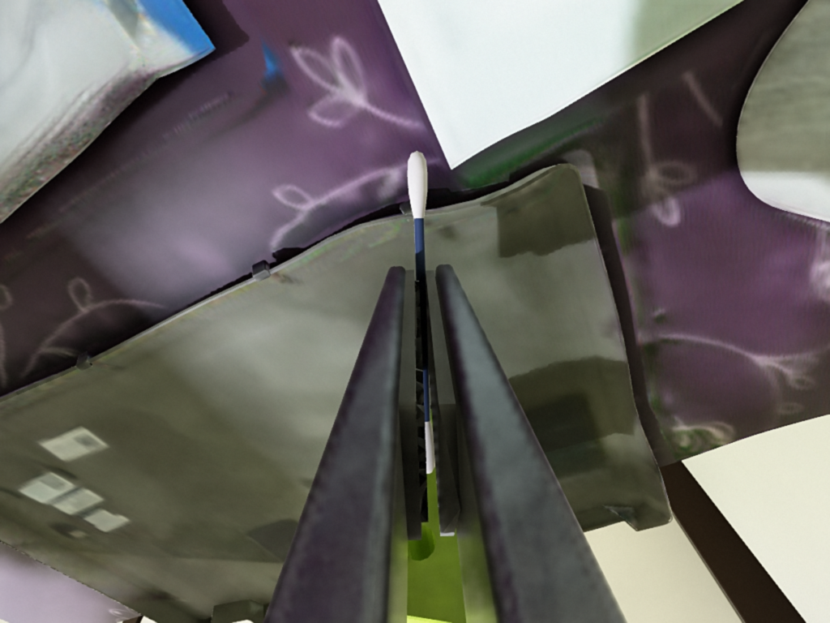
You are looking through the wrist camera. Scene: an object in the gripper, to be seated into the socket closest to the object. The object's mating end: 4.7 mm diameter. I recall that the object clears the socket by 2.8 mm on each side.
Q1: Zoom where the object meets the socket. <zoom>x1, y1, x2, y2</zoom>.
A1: <zoom>270, 330, 540, 600</zoom>
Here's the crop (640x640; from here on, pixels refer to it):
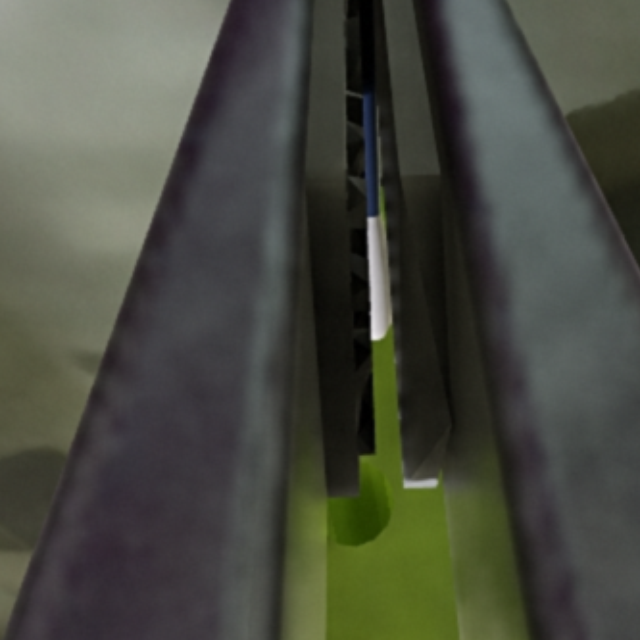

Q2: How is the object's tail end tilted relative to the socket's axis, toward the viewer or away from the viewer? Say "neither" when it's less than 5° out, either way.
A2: Away

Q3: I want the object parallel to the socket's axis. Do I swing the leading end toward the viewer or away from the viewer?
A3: Away

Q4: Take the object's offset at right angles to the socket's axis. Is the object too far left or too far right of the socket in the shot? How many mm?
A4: Right, 6.0 mm

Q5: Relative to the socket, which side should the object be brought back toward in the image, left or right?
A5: Left

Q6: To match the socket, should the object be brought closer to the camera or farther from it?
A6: Closer

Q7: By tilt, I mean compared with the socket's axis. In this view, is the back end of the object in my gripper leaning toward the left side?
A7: No

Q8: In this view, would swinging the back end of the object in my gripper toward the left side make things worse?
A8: No

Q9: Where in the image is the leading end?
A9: (374, 338)

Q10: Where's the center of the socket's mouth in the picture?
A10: (353, 502)

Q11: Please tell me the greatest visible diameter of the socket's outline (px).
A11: 86 px

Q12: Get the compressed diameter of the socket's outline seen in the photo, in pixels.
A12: 77 px

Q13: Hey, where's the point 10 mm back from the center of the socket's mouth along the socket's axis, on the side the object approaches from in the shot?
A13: (344, 456)

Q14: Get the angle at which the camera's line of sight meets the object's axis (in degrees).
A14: 57°

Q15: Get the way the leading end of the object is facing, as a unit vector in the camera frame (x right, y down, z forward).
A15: [0.04, 0.99, 0.16]

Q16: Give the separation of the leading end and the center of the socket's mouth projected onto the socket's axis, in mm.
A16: 28.7 mm

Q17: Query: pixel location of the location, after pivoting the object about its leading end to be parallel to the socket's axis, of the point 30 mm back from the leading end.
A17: (340, 134)

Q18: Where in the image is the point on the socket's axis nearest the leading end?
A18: (323, 359)

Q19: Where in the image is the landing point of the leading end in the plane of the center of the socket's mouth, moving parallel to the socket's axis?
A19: (398, 481)
